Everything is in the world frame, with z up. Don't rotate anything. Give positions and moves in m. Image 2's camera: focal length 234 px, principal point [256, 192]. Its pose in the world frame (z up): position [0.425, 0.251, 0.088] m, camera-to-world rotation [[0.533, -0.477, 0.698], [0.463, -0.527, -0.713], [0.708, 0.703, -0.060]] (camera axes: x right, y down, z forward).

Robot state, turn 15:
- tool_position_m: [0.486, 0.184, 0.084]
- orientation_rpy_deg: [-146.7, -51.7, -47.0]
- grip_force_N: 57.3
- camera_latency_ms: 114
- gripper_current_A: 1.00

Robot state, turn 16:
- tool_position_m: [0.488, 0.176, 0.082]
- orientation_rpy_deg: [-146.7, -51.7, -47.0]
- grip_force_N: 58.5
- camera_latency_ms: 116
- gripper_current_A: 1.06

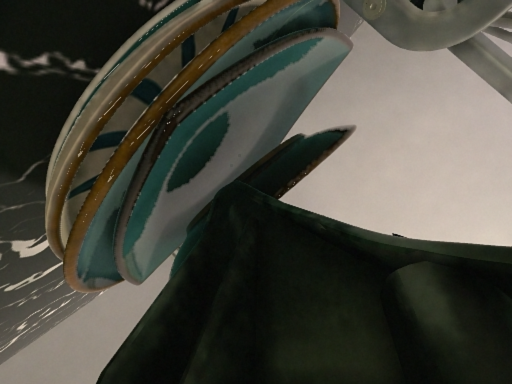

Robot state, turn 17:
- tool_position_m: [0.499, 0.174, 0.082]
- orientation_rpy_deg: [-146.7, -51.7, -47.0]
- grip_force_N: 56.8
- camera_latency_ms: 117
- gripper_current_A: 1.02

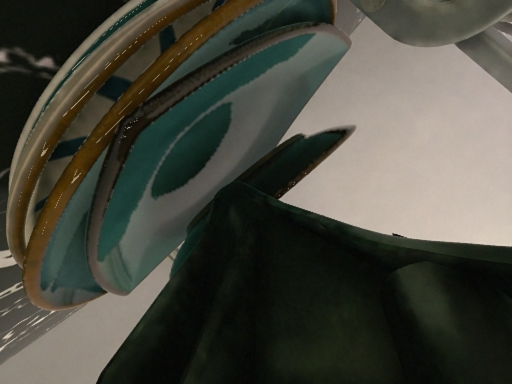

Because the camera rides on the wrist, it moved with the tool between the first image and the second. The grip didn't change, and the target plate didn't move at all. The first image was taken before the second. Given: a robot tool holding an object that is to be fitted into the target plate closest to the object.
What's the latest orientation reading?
[-146.7, -51.7, -47.0]
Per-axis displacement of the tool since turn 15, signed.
[0.013, -0.010, -0.002]
